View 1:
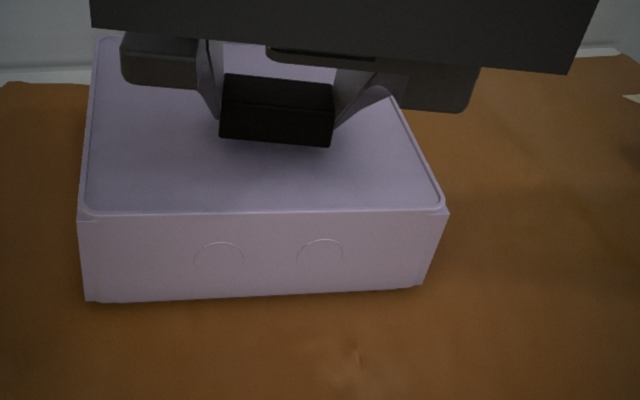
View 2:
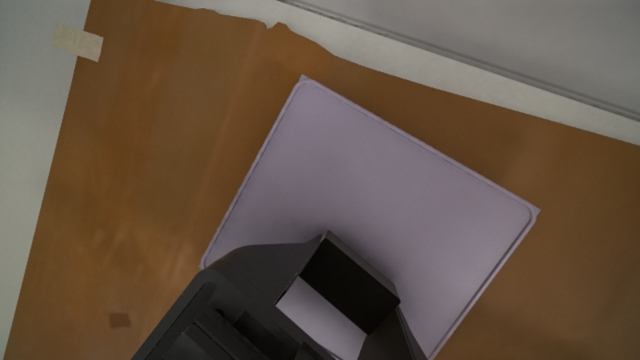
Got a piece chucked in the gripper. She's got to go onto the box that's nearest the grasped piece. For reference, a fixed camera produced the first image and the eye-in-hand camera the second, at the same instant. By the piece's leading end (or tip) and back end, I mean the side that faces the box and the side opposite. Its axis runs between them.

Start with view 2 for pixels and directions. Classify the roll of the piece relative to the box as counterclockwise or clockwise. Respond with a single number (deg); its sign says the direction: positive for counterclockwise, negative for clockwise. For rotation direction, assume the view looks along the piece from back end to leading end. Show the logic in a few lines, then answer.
Across its leading end, its midline runs from (314, 244) to (381, 300)
Matched to the box, that would run from (311, 249) to (385, 295)
So it's rolled about 8° clockwise
=> -8
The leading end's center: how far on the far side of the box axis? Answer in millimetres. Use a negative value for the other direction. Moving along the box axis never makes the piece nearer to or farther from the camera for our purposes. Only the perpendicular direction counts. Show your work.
View 2: leading end at (347, 272), box at (352, 242)
View 1: leading end at (274, 128), box at (255, 114)
Let g be the gap along the axis, d the offset away from view 2's camera, and s the offset to the right in view 2
s ≈ -1.9 mm
In view 2 it looks 17.2 mm out along the axis: 0.32 g + 0.95 d + 0.02 s = 17.2
In view 1 it looks -5.4 mm out along the axis: 0.83 g - 0.43 d + 0.36 s = -5.4
Solving: g = 3.2 mm, d = 17.1 mm
=> 17.1
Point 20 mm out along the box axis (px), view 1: (259, 78)
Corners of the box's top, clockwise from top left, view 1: (99, 37), (366, 50), (444, 207), (82, 214)
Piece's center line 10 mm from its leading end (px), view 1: (276, 110)
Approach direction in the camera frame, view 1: [-0.16, 0.74, 0.65]
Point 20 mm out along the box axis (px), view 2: (352, 254)
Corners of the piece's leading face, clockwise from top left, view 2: (328, 228), (396, 284), (367, 315), (301, 260)
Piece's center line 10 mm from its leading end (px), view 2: (347, 279)
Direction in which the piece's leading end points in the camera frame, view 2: [0.12, -0.06, 0.99]
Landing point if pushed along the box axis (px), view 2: (347, 269)
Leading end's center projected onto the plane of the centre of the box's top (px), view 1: (273, 134)
